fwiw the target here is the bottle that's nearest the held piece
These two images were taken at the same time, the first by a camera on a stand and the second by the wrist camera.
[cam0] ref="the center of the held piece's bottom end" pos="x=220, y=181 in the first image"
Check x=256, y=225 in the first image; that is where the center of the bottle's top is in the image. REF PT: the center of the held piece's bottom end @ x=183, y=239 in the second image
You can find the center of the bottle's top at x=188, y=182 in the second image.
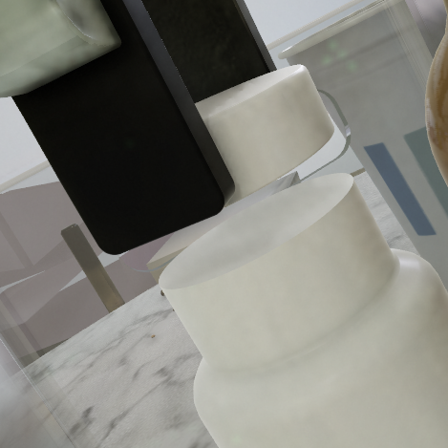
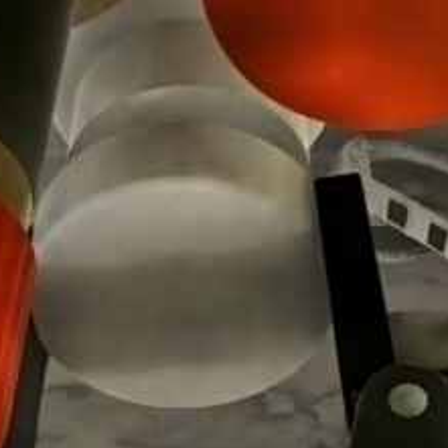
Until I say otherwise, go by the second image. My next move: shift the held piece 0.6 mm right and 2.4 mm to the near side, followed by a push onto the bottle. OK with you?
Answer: Not yet. Swing the held piece's back end 3.9 degrees to the far side, pivoting on its leading end. Then make that move, and slide it straight on.
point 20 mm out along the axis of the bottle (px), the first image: x=203, y=131
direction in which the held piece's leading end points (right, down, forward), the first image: [0.40, 0.89, 0.22]
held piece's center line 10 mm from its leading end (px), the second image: x=182, y=285
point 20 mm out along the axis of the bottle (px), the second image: x=186, y=275
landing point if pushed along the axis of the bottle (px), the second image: x=184, y=193
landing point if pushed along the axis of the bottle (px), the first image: x=247, y=228
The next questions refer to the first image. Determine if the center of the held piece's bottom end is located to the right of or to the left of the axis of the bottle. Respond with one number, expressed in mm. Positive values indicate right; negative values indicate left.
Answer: -1.7
